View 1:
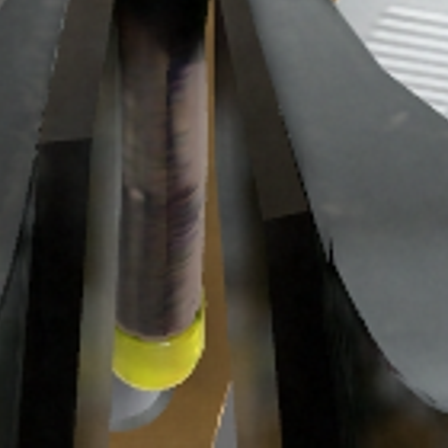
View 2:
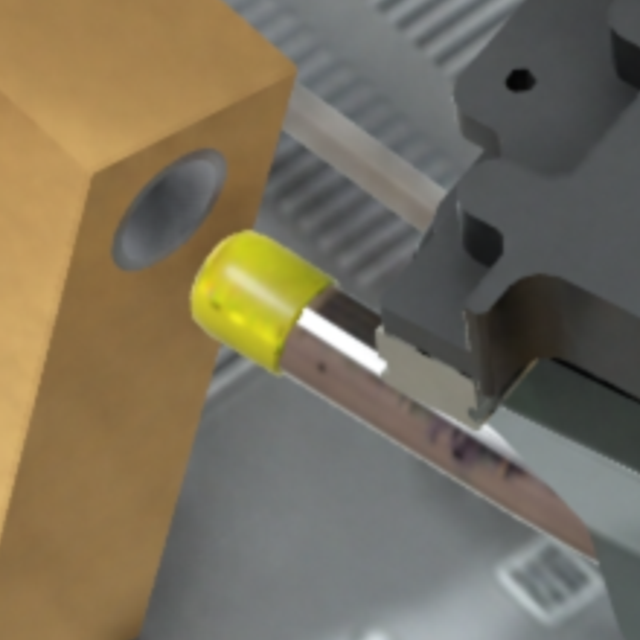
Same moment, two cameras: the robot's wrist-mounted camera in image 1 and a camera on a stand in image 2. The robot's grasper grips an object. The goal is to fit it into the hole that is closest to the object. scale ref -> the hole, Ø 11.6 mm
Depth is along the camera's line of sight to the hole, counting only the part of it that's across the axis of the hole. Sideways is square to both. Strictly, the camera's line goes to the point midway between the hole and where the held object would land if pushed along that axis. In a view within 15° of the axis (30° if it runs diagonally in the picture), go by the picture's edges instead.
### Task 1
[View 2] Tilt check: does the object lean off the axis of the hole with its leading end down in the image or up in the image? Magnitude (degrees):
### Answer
Down, 10°
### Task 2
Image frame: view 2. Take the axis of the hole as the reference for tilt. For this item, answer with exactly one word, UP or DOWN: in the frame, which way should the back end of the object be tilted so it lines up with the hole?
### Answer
DOWN
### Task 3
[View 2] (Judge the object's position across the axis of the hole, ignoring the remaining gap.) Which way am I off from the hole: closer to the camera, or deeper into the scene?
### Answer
Closer to the camera.
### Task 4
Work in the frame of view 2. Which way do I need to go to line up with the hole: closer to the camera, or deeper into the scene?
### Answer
Deeper into the scene.
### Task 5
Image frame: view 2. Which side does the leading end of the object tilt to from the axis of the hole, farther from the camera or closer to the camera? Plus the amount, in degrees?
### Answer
Closer, 7°
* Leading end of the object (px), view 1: (152, 351)
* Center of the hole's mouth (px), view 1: (111, 366)
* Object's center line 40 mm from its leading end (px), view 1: (156, 127)
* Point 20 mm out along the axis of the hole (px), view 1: (150, 277)
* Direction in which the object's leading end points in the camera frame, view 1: [0.00, 0.70, 0.71]
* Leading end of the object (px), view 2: (214, 270)
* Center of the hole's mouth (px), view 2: (169, 210)
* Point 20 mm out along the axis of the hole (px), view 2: (315, 342)
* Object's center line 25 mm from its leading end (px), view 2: (437, 409)
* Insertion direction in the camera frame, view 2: [-0.66, -0.59, 0.46]
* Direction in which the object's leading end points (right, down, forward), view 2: [-0.80, -0.49, 0.35]
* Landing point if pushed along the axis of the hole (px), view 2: (148, 210)
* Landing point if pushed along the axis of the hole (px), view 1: (134, 389)
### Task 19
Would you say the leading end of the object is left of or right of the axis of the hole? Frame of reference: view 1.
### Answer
Right
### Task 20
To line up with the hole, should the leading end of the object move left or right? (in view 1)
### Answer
Left
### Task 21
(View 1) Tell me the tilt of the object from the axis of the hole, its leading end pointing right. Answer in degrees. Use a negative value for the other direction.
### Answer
12
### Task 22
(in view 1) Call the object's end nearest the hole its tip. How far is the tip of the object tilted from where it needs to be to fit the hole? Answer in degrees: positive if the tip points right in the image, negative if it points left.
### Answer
+12°
